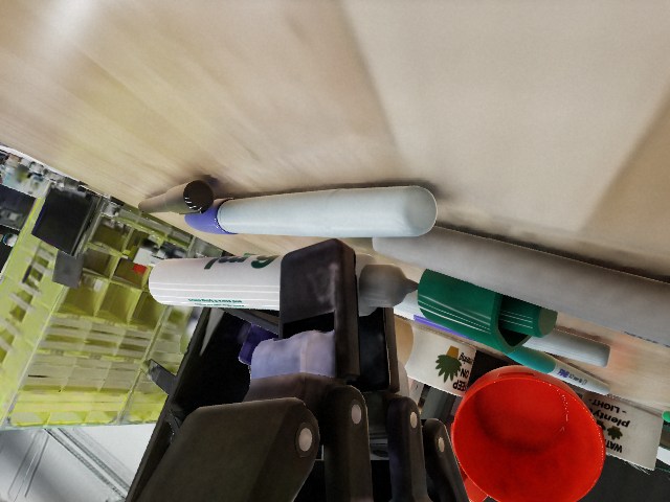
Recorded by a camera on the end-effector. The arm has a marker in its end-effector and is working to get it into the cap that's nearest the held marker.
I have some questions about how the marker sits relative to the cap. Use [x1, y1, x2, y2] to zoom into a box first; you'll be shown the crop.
[320, 220, 460, 360]
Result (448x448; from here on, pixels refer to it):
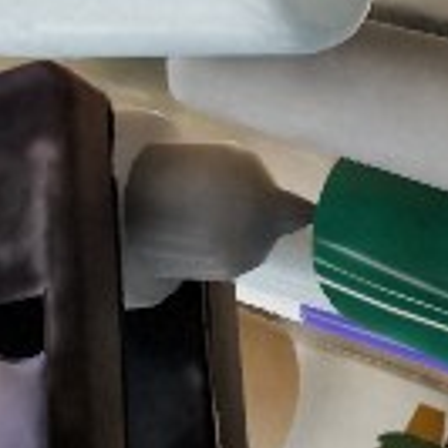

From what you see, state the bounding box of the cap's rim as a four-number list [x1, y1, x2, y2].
[317, 136, 436, 314]

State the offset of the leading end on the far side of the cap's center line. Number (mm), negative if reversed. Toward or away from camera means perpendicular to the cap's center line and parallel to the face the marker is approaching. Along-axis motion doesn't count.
+0.2

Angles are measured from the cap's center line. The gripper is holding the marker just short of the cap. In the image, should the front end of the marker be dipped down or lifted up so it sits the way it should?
down

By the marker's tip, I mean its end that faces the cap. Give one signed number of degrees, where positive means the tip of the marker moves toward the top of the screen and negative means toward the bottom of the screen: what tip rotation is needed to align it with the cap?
-11

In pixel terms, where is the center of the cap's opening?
(378, 225)

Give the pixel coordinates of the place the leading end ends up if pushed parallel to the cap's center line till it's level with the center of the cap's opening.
(380, 226)

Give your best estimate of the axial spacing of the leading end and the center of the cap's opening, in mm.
6.0 mm

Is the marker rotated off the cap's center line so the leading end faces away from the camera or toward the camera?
away

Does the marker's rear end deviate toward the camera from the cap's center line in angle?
yes

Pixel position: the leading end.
(321, 213)

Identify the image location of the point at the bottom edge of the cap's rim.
(359, 314)
